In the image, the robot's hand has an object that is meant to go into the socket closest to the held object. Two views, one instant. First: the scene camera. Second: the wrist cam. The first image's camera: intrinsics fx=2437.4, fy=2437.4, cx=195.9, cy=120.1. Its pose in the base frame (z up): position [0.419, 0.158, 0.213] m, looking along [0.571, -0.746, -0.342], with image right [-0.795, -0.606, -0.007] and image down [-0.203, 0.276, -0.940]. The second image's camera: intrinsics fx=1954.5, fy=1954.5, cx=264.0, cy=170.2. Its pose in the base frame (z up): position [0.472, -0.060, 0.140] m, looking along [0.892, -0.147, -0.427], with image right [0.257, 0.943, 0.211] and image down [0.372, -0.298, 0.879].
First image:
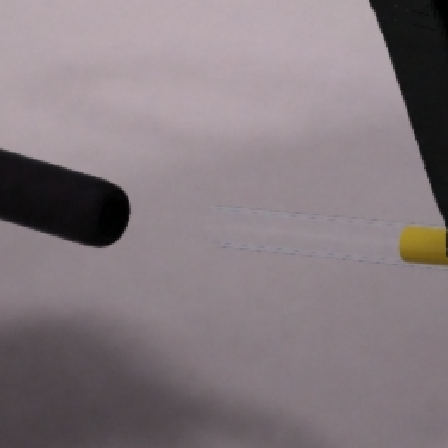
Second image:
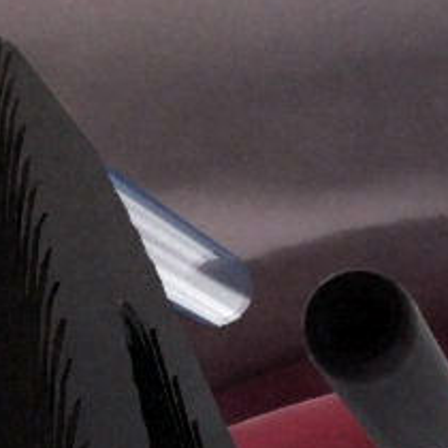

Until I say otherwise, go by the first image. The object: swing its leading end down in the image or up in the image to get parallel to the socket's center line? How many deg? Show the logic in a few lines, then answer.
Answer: Leading end at (214, 225)
30 mm back along its center line: (401, 243)
If it were straight, that would be at (399, 288)
The difference has a component of 43.1 px up in the image
At about 7.71 px/mm, that's 43.1 / 7.71 = 5.6 mm
Its back end leans asin(5.6 / 30) = 11° that way, so its leading end points down in the image
Answer: up, 11 degrees

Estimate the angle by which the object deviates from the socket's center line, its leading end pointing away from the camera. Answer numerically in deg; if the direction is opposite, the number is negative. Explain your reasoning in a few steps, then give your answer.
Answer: If it were straight, the object would be seen about 57° from end-on
It's seen about 54° from end-on
Its back end leans 57 - 54 = 3° towards the camera, so its leading end points away from the camera
Answer: 3

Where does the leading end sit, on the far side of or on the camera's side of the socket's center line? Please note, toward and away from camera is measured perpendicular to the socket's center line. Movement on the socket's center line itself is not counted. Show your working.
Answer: The first image: leading end at (214, 225), socket at (111, 217)
The second image: leading end at (217, 288), socket at (354, 318)
Let g be the gap along the axis, d the offset away from the first image's camera, and s the offset downward in the first image
s ≈ -3.5 mm
In the first image it looks 13.7 mm out along the axis: 0.82 g + 0.57 d = 13.7
In the second image it looks -7.4 mm across the axis (right is positive): -0.68 d + 0.73 s = -7.4
Solving: g = 11.8 mm, d = 7.1 mm
Answer: far side
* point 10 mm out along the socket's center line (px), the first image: (168, 237)
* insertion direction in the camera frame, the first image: [-0.79, -0.25, 0.55]
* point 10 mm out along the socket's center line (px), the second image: (324, 271)
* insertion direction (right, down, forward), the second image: [0.27, 0.41, 0.87]
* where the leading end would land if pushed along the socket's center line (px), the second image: (259, 341)
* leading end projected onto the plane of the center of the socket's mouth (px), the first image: (147, 202)
